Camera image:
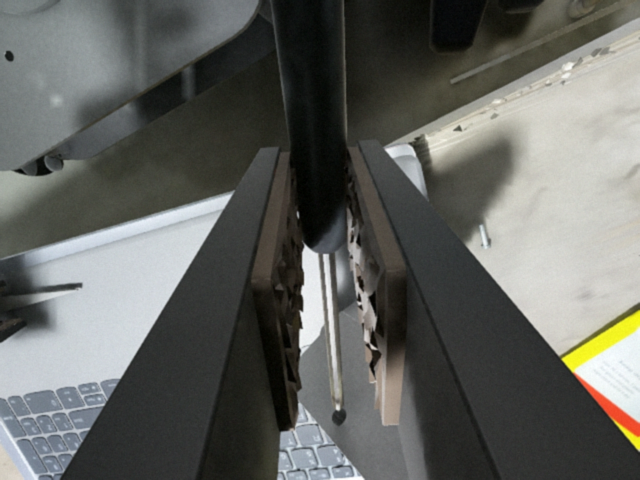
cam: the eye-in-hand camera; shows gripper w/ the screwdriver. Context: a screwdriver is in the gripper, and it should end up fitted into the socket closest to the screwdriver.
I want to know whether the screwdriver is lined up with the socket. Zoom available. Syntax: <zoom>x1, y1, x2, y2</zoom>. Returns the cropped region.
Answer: <zoom>250, 340, 360, 450</zoom>
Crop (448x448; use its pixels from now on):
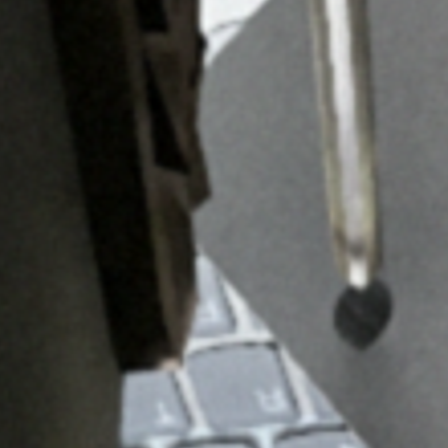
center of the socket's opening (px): (362, 313)
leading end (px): (361, 291)
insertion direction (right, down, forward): [0.52, 0.69, 0.50]
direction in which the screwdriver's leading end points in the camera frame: [0.07, 0.81, 0.59]
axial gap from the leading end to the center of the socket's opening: 0 mm
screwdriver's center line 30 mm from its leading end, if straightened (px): (167, 107)
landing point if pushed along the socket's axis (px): (362, 291)

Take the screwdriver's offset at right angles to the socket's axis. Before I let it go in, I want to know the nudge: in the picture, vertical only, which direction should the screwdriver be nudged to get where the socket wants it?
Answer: Down

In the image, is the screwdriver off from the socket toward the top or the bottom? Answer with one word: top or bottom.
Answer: top

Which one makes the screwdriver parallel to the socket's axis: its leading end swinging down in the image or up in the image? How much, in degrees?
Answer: up, 20°

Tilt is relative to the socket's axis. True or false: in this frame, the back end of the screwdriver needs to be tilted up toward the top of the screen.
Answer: False

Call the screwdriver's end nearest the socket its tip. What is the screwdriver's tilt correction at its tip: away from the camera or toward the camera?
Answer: The tip needs 18° toward the camera.
